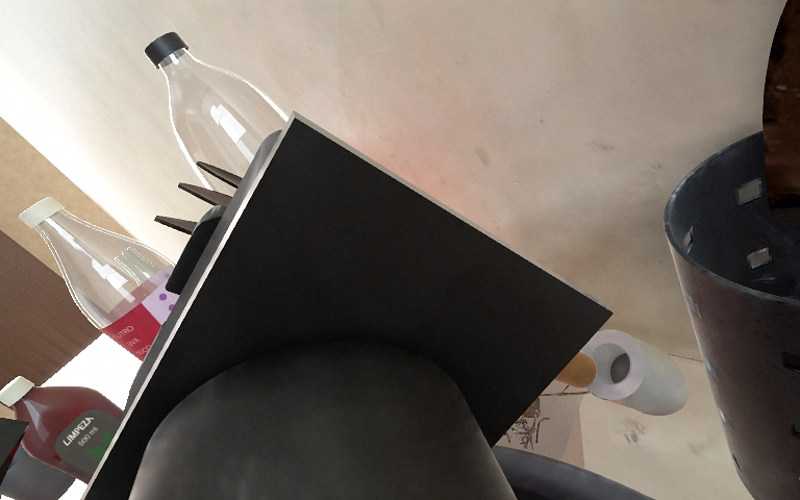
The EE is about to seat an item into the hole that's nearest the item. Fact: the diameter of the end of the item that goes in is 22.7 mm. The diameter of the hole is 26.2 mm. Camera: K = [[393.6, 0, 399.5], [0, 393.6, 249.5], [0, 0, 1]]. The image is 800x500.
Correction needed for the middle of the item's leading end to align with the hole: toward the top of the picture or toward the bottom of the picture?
Up

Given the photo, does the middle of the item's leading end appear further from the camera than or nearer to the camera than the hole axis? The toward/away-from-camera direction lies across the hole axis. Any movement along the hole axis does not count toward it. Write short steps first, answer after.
Leading end at (582, 371), hole at (608, 363)
Gap along the axis ≈ 15.3 mm
Pushed straight in, it lands at (595, 376)
Its miss has a component of 8.5 px further from the camera
Scale that way ≈ 1.58 px/mm
Offset = 8.5 / 1.58 = 5.4 mm
Final answer: Further

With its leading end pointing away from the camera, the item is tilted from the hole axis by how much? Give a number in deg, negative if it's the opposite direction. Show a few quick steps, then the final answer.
Leading end at (582, 371)
50 mm back along its center line: (530, 348)
If it were straight, that would be at (532, 353)
The difference has a component of 3.1 px further from the camera
At about 1.5 px/mm, that's 3.1 / 1.5 = 2.1 mm
Its rear end leans asin(2.1 / 50) = 2° that way, so its leading end points nearer to the camera
Final answer: -2

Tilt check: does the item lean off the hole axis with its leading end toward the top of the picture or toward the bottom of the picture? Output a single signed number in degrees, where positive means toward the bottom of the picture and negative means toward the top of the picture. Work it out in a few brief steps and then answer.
Leading end at (582, 371)
50 mm back along its center line: (530, 348)
If it were straight, that would be at (532, 353)
The difference has a component of 3.8 px toward the top of the picture
At about 1.79 px/mm, that's 3.8 / 1.79 = 2.1 mm
Its rear end leans asin(2.1 / 50) = 2° that way, so its leading end points toward the bottom of the picture
Final answer: +2
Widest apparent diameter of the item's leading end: 34 px
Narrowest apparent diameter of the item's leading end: 31 px
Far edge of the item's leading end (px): (568, 365)
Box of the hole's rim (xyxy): [589, 343, 630, 384]
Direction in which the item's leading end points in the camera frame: [0.80, 0.40, 0.45]
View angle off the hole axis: 29°
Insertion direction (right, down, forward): [0.79, 0.36, 0.49]
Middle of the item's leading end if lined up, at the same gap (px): (595, 358)
